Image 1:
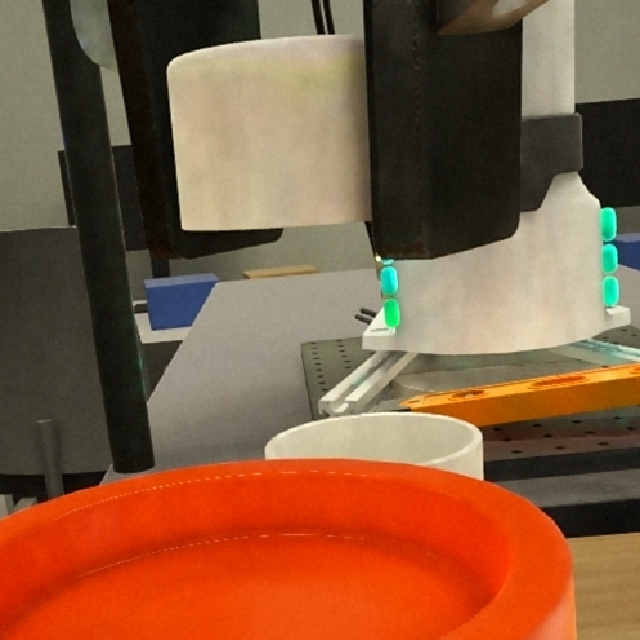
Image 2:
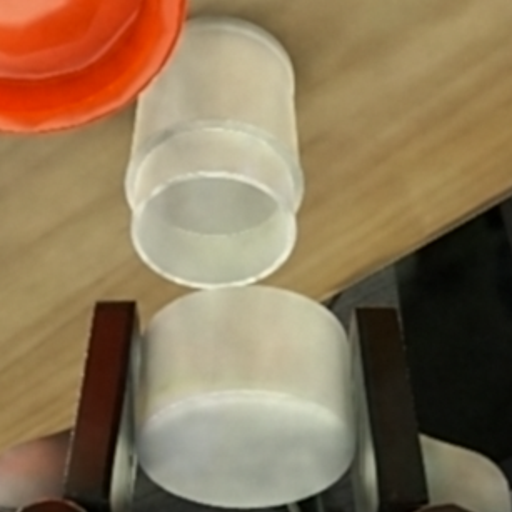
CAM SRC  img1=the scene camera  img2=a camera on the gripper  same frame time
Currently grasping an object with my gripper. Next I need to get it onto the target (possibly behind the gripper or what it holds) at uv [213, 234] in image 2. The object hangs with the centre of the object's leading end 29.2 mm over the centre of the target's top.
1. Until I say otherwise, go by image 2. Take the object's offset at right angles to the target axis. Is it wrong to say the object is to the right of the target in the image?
No

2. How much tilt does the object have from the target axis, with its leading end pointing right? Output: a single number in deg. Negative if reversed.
0

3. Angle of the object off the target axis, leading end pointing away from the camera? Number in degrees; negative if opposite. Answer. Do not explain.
-1

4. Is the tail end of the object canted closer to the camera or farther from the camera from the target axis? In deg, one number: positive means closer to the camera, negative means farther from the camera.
-1

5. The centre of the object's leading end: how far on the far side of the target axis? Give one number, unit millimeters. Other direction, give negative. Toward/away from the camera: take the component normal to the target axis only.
-3.3

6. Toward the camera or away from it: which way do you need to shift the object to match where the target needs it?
Away
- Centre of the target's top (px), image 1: (372, 438)
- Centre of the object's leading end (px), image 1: (309, 220)
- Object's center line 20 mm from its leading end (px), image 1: (298, 51)
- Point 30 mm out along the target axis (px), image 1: (358, 210)
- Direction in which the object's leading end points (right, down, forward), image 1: [0.07, 0.95, 0.31]
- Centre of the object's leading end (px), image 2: (244, 351)
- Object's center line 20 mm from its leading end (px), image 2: (244, 460)
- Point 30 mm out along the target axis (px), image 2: (209, 367)
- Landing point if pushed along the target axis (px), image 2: (244, 221)
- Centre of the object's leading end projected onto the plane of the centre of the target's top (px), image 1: (326, 439)

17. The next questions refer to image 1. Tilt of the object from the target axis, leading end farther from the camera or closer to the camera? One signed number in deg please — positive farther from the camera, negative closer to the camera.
-1

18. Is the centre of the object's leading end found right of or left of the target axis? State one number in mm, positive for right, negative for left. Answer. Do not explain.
-6.3
